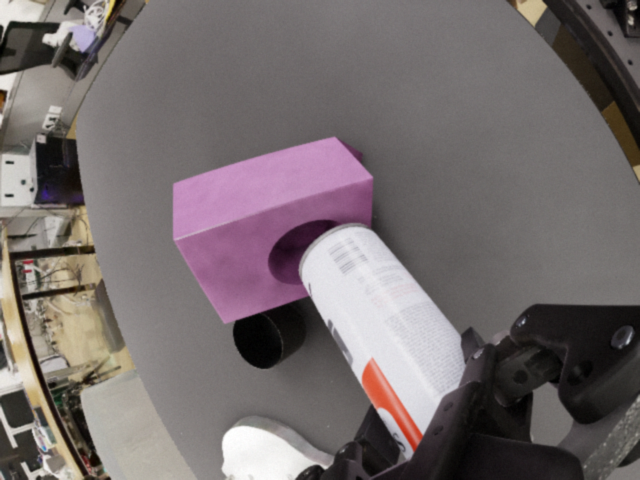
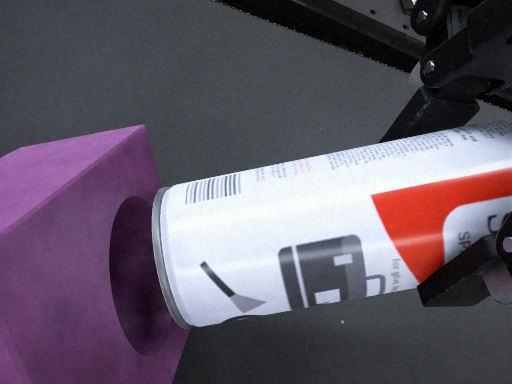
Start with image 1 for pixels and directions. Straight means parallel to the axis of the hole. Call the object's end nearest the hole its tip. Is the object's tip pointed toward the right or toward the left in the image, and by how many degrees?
Toward the left, 5°

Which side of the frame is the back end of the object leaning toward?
Right

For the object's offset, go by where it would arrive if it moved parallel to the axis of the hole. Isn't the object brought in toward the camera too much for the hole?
No

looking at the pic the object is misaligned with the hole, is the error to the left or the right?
to the right
